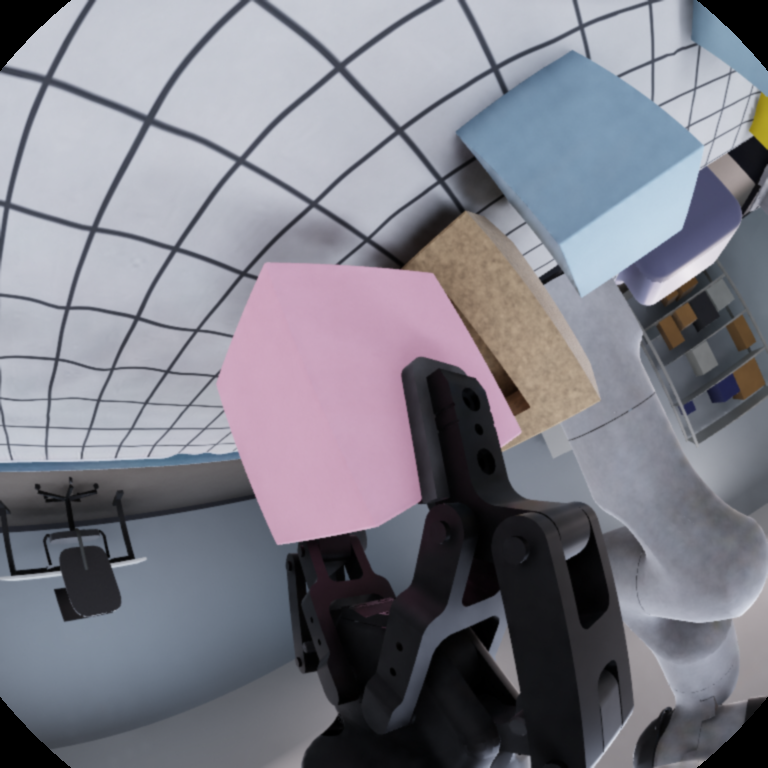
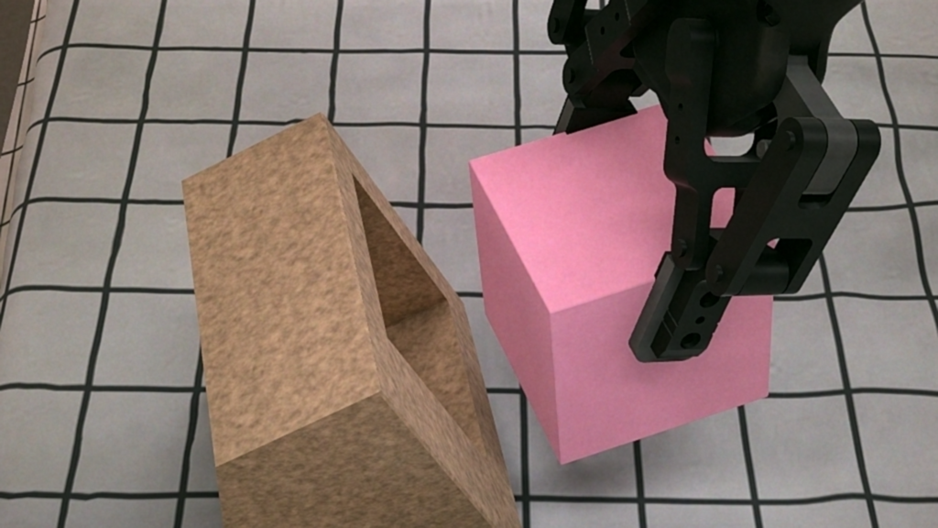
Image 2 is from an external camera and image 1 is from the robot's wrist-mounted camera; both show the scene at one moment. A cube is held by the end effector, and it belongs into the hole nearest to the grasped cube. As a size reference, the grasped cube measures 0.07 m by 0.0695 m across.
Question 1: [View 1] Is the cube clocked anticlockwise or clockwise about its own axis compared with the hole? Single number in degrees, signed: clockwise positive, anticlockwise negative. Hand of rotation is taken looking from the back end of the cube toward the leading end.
-1
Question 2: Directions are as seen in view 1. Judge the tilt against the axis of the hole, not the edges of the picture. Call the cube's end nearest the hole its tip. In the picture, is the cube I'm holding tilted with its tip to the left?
No
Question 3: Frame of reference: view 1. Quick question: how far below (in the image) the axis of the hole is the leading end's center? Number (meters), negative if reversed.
-0.011
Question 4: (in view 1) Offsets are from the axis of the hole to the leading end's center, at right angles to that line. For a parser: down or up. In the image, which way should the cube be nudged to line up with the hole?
down
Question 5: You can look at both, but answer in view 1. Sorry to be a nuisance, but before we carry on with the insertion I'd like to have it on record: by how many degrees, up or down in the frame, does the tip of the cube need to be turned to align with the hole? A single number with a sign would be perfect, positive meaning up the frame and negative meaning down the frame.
+8°
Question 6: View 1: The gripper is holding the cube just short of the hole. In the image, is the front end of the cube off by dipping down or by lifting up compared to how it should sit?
down
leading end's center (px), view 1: (418, 389)
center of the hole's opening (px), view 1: (434, 385)
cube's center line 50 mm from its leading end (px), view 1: (320, 416)
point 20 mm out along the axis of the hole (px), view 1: (420, 403)
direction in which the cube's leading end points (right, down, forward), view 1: [0.72, -0.17, 0.68]
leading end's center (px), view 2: (514, 313)
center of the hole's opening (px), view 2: (419, 317)
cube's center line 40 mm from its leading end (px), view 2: (634, 275)
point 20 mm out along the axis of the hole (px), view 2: (477, 290)
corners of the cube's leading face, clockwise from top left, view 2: (467, 159), (549, 312), (560, 466), (484, 313)
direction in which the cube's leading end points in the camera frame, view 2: [-0.94, 0.29, -0.18]
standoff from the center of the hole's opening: 0.028 m
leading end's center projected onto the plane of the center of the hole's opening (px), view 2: (434, 350)
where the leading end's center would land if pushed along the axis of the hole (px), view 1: (437, 366)
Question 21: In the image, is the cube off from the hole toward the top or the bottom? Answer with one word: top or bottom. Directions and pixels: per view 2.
bottom
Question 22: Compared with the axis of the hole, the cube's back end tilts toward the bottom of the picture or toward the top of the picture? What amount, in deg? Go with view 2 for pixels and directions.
down, 7°
